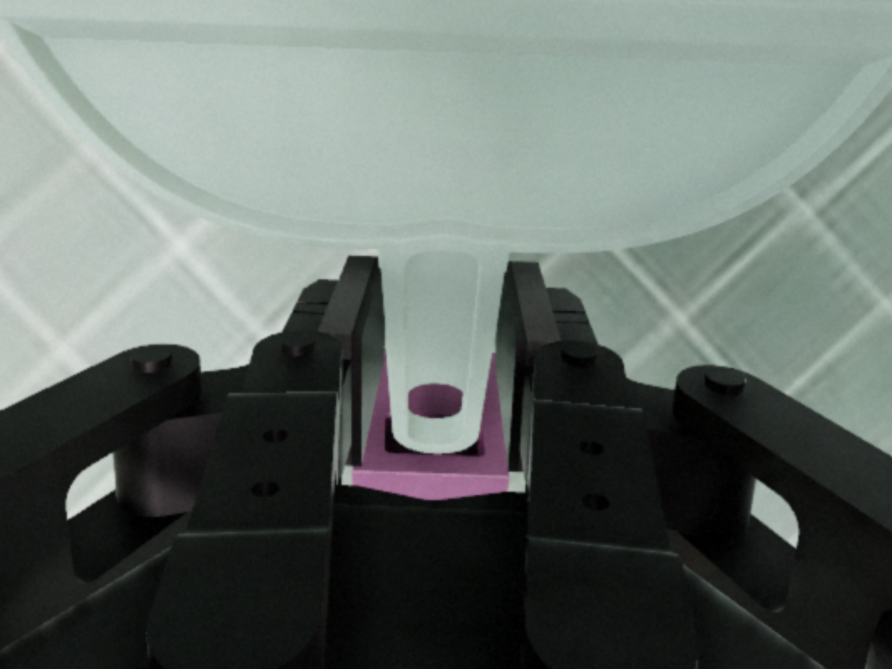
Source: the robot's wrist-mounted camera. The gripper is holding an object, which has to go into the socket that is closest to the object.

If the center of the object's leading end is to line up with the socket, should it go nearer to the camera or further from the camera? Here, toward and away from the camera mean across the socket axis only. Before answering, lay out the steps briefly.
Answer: Leading end at x=433, y=439, socket at x=434, y=433
Gap along the axis ≈ 2.4 mm
Pushed straight in, it lands at x=432, y=446
Its miss has a component of 12.3 px nearer to the camera
Scale that way ≈ 3.26 px/mm
Offset = 12.3 / 3.26 = 3.8 mm
Answer: further
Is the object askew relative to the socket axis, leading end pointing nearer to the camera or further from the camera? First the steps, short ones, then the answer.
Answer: Leading end at x=433, y=439
50 mm back along its center line: x=439, y=326
If it were straight, that would be at x=443, y=287
The difference has a component of 35.1 px nearer to the camera
At about 3.34 px/mm, that's 35.1 / 3.34 = 10.5 mm
Its tail end leans asin(10.5 / 50) = 12° that way, so its leading end points further from the camera
Answer: further
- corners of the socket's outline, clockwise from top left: x=385, y=412, x=483, y=416, x=484, y=456, x=382, y=452
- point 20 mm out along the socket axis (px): x=437, y=379
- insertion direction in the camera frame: [-0.05, 0.80, 0.60]
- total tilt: 12 deg
